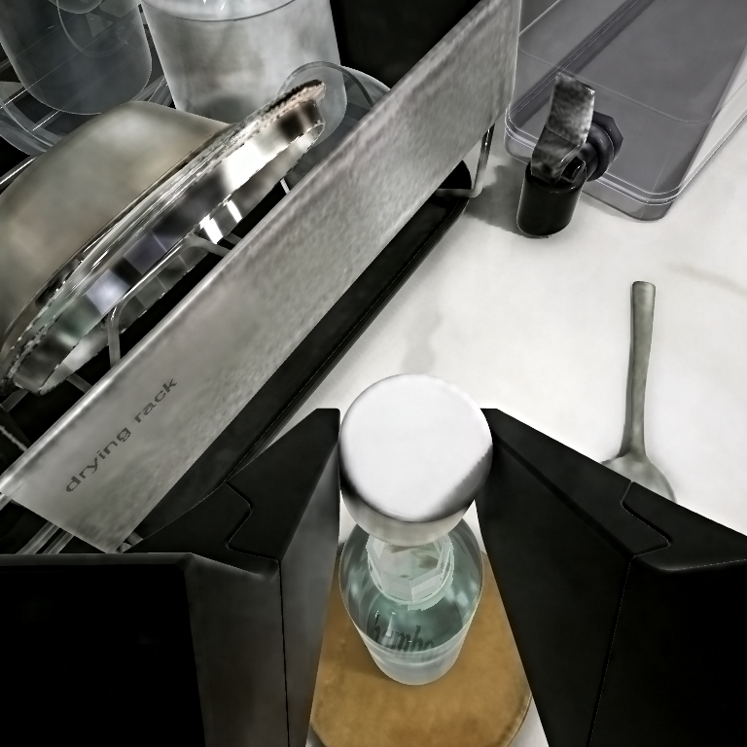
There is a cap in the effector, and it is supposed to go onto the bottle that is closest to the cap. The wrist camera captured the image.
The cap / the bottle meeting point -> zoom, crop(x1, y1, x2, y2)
crop(250, 400, 560, 710)
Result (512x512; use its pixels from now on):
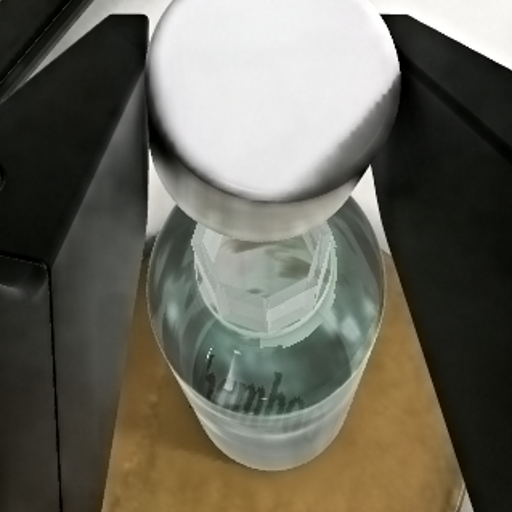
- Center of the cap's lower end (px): (257, 130)
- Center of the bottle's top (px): (261, 237)
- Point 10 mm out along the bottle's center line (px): (260, 215)
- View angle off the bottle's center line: 14.3°
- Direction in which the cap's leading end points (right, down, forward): [-0.02, 0.40, 0.92]
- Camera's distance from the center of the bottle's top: 13.9 cm
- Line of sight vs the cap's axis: 14.7°
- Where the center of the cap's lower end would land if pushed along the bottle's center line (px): (262, 208)
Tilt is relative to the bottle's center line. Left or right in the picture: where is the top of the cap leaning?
Right
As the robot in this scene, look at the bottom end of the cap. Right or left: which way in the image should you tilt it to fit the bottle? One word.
right
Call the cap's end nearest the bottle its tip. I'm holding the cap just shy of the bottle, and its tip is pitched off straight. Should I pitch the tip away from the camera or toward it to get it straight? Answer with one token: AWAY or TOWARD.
TOWARD
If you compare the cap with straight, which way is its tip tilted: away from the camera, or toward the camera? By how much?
Away from the camera, 5.9 degrees
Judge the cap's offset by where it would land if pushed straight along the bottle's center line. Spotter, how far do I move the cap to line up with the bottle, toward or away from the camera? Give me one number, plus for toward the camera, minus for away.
+4 mm
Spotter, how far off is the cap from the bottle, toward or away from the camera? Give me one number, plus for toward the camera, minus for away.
-4 mm
